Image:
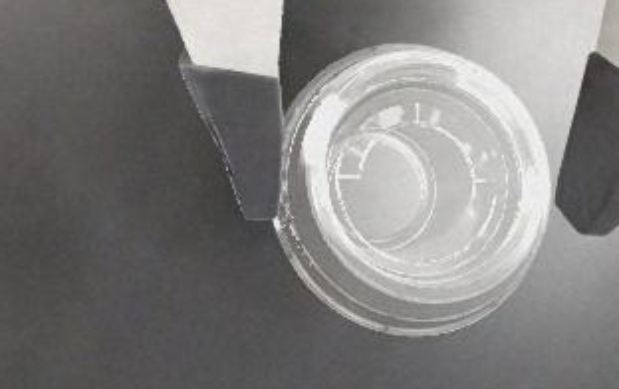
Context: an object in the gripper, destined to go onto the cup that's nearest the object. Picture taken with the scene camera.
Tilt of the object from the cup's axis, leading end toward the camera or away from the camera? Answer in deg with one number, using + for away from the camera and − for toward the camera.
3

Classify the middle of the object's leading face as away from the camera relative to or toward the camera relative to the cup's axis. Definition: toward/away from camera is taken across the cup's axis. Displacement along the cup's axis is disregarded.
toward
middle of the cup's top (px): [432, 172]
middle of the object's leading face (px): [410, 184]
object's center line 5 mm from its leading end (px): [418, 181]
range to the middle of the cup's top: 14.6 cm
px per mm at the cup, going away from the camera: 5.5
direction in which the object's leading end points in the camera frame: [-0.13, 0.22, 0.97]
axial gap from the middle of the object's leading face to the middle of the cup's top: 4 mm
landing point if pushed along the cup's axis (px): [403, 186]
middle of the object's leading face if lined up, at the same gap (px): [440, 169]
